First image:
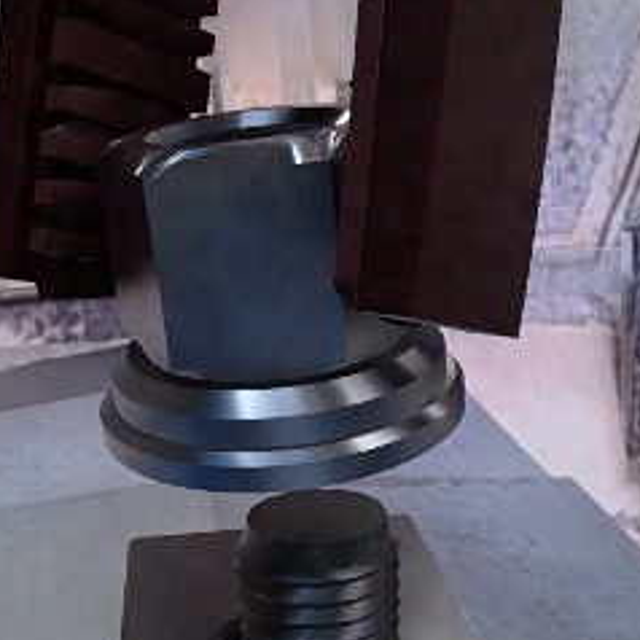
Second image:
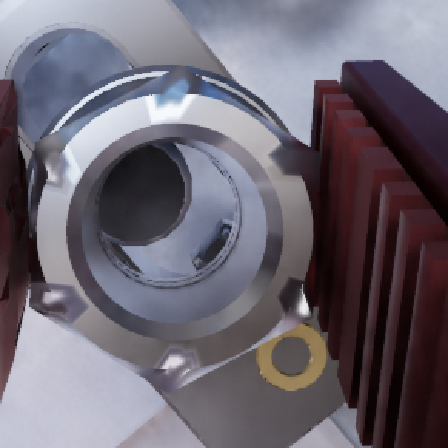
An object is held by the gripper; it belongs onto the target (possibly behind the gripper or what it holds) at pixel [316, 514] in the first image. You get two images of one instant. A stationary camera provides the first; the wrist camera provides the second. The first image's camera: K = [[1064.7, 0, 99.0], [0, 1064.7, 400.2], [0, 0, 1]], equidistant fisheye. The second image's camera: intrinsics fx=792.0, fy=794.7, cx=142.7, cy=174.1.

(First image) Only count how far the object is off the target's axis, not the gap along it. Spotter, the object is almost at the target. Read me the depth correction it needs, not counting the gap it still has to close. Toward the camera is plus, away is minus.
+3 mm
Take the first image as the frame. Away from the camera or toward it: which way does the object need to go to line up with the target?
toward
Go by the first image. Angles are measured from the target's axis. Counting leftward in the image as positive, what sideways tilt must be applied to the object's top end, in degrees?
-2°
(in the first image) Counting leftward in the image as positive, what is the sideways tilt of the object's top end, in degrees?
2°
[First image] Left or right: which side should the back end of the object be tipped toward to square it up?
Right
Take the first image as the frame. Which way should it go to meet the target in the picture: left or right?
Right
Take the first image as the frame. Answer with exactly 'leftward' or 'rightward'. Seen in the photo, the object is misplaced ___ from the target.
leftward
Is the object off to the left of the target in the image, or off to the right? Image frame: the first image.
It's off to the left.
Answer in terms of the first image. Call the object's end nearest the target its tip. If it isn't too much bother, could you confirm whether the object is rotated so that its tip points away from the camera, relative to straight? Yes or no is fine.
Yes
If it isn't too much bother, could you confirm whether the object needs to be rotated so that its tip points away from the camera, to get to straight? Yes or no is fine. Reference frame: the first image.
No
